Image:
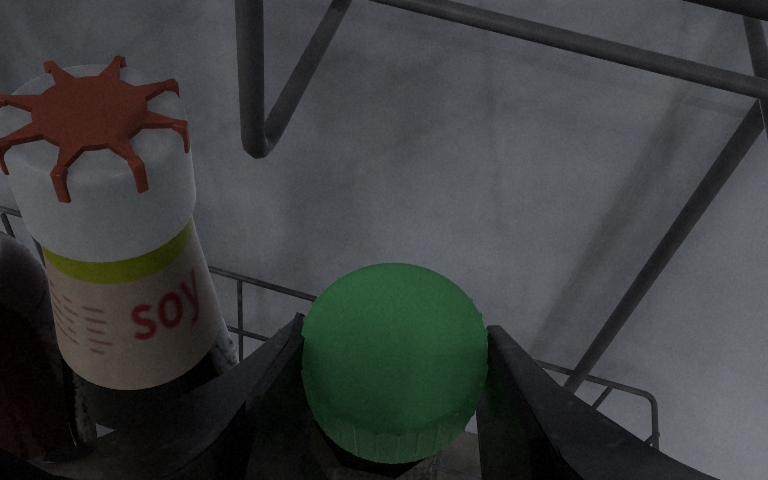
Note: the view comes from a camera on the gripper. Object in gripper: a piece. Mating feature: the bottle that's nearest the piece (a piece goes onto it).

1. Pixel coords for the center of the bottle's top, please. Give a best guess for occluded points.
[381, 412]
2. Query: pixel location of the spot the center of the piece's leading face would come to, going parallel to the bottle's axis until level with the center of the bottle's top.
[381, 415]
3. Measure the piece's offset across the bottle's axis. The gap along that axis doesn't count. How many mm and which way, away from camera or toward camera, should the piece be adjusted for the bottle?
0.8 mm away from the camera.
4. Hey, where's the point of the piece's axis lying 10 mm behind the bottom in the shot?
[393, 356]
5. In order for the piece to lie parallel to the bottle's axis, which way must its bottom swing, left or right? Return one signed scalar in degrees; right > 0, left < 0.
-6
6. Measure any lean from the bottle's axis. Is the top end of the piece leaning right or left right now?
Left
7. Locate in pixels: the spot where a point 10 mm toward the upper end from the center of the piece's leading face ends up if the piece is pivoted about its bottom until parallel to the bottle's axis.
[399, 352]
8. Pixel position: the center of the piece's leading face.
[392, 377]
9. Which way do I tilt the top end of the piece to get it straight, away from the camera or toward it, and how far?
Away from the camera, 6 degrees
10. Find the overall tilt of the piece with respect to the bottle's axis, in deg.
9
